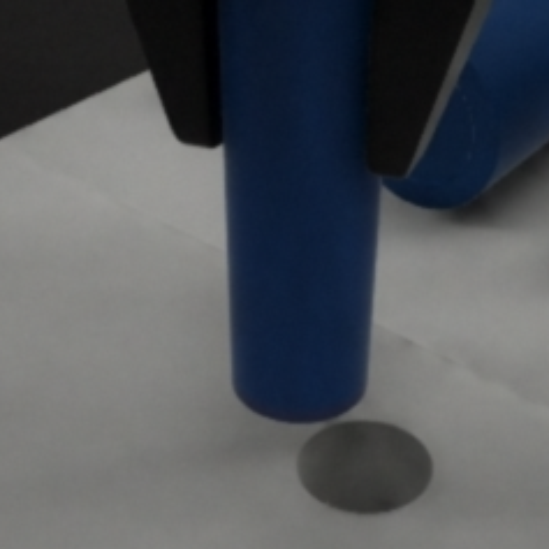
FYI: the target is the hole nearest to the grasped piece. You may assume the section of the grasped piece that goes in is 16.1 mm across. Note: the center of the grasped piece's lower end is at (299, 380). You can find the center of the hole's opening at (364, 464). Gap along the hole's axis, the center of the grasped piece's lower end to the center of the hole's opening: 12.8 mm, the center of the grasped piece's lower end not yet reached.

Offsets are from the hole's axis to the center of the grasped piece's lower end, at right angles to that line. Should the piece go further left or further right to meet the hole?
right
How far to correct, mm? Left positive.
-8.0 mm
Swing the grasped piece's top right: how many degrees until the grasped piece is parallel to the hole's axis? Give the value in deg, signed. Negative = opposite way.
-1
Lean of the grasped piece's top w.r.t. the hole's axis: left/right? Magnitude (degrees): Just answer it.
Right, 1°
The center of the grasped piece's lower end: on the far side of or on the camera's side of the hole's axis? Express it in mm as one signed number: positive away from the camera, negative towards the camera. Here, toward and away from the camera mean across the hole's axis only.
0.5
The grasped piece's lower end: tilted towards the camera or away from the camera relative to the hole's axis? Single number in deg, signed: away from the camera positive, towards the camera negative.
1
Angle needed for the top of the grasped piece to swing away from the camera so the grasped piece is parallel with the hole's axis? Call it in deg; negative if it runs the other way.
1
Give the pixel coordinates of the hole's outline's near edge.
(365, 513)
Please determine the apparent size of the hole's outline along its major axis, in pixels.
135 px
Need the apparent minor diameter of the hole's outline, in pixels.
91 px
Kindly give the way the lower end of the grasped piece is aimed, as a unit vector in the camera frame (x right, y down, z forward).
[-0.03, 0.72, 0.70]
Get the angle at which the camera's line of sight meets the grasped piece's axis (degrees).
50°
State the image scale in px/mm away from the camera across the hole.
5.5
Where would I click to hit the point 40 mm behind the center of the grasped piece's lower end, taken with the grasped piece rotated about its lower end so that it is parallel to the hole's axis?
(297, 51)
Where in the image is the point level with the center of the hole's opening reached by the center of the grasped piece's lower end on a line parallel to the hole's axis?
(300, 460)
